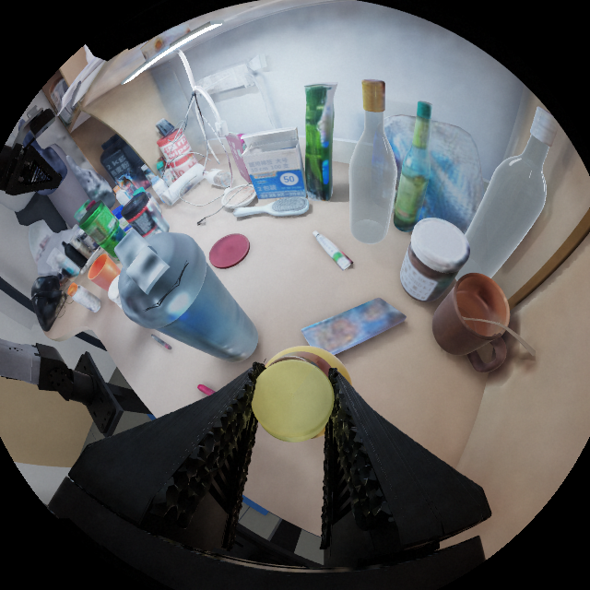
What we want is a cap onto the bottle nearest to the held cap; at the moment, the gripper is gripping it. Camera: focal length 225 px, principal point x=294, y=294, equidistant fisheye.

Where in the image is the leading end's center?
x=293, y=406
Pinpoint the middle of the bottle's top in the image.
x=288, y=382
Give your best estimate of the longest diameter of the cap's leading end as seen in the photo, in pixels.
74
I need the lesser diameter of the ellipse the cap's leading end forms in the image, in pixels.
68
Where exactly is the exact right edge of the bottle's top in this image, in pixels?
x=315, y=381
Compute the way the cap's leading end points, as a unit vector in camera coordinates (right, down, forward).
[0.03, 0.67, 0.74]
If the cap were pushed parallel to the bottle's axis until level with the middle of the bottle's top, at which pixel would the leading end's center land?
x=296, y=407
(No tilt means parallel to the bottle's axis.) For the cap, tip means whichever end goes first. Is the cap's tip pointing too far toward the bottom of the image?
Yes
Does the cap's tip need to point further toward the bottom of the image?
No
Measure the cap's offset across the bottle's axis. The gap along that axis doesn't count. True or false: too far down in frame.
True
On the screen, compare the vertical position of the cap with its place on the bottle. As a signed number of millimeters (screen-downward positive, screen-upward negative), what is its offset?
+12 mm
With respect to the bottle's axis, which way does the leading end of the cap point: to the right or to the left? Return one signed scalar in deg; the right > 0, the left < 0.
-7.6
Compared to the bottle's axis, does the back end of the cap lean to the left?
no
